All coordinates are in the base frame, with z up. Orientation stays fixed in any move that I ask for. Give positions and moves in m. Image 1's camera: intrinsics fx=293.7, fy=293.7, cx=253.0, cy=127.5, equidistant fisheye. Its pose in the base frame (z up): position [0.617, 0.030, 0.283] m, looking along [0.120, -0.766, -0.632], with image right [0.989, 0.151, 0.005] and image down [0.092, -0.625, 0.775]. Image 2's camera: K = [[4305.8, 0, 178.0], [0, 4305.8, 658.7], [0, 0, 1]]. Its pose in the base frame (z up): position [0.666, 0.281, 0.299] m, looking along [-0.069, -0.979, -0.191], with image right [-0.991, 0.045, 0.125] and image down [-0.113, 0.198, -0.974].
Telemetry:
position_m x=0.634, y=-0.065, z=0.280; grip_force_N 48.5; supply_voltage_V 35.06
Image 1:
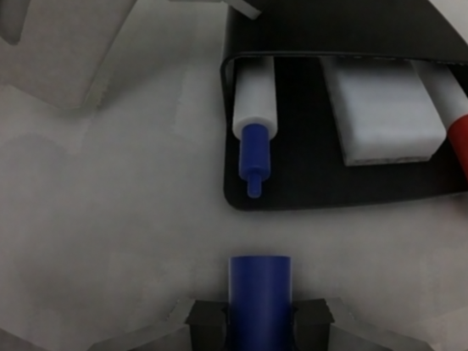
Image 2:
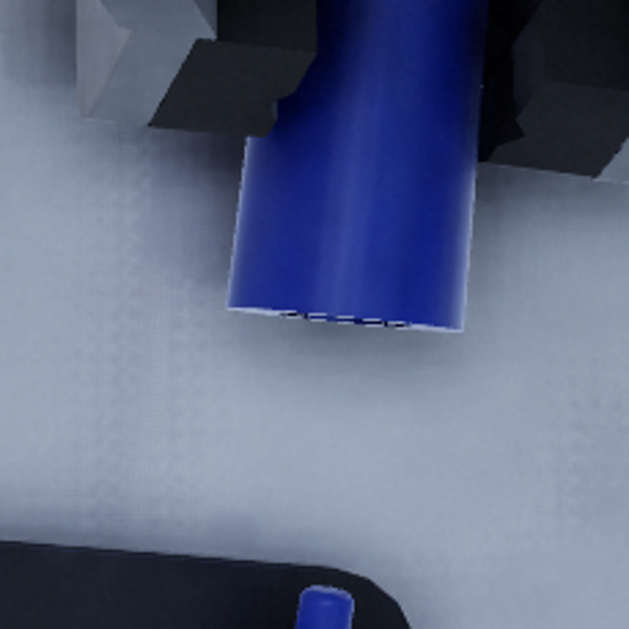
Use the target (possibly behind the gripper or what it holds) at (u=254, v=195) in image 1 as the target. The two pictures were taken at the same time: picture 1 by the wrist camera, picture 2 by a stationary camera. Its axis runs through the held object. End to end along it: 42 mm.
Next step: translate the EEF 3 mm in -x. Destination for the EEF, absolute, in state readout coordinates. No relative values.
x=0.631, y=-0.065, z=0.280
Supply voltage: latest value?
35.06 V
